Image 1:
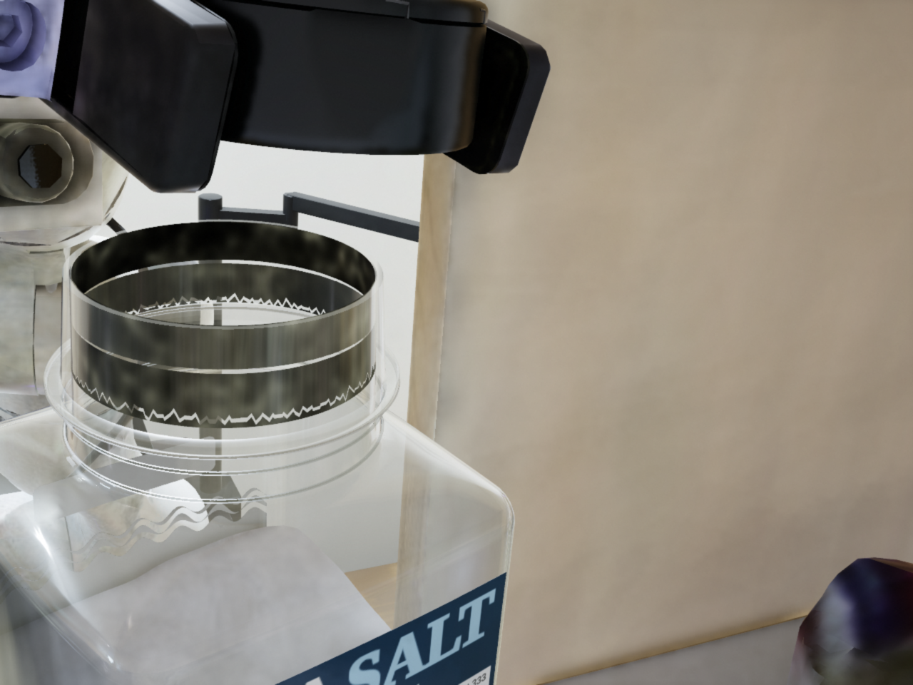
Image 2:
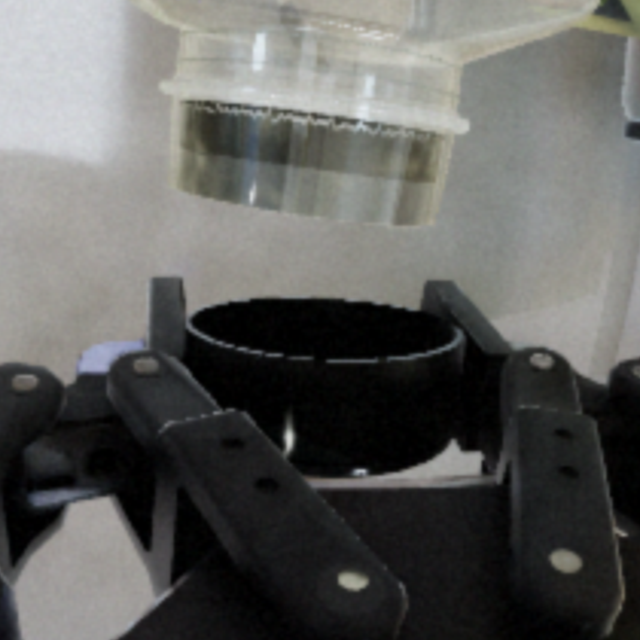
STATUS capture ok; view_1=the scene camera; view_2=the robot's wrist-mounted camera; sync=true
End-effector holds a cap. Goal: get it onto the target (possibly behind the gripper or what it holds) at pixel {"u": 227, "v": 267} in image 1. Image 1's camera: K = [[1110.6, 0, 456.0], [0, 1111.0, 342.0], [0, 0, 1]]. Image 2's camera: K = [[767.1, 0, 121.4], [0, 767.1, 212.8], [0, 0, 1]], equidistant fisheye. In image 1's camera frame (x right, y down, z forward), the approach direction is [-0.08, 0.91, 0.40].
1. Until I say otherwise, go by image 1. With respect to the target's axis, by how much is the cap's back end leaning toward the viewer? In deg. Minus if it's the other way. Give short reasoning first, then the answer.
If it were straight, the cap would be seen about 77° from end-on
It's seen about 83° from end-on
Its back end leans 83 - 77 = 6° away from the viewer, so its leading end points toward the viewer
Answer: -6

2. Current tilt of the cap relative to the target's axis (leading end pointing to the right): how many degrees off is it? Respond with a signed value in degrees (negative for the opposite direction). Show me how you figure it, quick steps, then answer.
Leading end at (291, 121)
10 mm back along its center line: (296, 53)
If it were straight, that would be at (292, 53)
The difference has a component of 3.8 px to the right
At about 6.9 px/mm, that's 3.8 / 6.9 = 0.6 mm
Its back end leans asin(0.6 / 10) = 3° that way, so its leading end points to the left
Answer: -3

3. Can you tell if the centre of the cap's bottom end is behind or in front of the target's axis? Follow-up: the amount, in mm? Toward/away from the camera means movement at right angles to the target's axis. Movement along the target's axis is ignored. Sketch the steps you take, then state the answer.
Image 1: leading end at (291, 121), target at (227, 267)
Image 2: leading end at (323, 323), target at (302, 202)
Let g be the gap along the axis, d the offset away from image 1's camera, and s the offset to the right in image 1
s ≈ 9.4 mm
In image 1 it looks 21.9 mm out along the axis: 0.94 g + 0.35 d - 0.01 s = 21.9
In image 2 it looks 7.7 mm across the axis (right is positive): 0.74 d + 0.67 s = 7.7
Solving: g = 22.7 mm, d = 1.9 mm
Answer: behind, 1.9 mm

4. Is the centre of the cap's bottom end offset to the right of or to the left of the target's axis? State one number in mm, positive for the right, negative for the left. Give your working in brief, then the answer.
Leading end at (291, 121), target at (227, 267)
Gap along the axis ≈ 22.8 mm
Pushed straight on, it lands at (288, 264)
Its miss has a component of 61.3 px to the right
Scale that way ≈ 6.49 px/mm
Offset = 61.3 / 6.49 = 9.4 mm
Answer: 9.4
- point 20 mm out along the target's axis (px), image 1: (226, 140)
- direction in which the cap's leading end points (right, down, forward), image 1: [-0.12, 0.95, 0.30]
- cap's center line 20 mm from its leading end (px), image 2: (316, 422)
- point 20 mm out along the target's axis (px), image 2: (285, 310)
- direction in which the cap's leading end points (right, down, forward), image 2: [0.02, -1.00, -0.08]
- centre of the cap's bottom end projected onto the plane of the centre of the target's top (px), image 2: (342, 205)

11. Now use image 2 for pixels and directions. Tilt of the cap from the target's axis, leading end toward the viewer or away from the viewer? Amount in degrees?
away, 1°

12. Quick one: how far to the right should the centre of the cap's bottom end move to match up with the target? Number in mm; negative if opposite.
-7.5

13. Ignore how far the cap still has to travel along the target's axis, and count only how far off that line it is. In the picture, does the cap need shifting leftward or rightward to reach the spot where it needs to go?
It needs shifting leftward.

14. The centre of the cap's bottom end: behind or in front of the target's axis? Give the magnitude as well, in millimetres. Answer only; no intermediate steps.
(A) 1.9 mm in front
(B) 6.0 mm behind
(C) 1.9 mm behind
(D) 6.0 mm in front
B
